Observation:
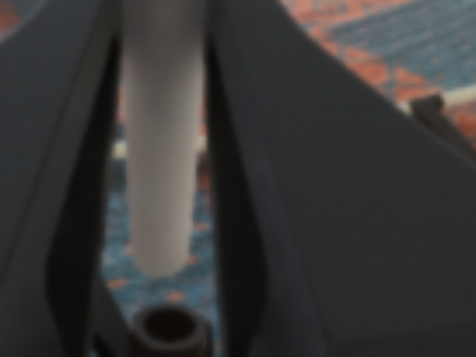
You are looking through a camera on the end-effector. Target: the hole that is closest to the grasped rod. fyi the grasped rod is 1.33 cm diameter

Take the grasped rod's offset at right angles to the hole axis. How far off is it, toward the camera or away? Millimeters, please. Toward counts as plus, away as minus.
+3.5 mm
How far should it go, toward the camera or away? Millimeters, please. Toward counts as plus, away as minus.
-3.5 mm
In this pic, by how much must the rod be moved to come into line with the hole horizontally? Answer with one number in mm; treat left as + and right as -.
-3.4 mm
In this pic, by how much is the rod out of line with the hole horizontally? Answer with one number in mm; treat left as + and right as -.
+3.4 mm
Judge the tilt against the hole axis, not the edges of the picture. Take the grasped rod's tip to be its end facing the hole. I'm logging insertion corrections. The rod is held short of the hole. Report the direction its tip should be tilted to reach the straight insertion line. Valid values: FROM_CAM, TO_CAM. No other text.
TO_CAM
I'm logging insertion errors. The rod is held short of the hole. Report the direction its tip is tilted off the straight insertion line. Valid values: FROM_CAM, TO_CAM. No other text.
FROM_CAM
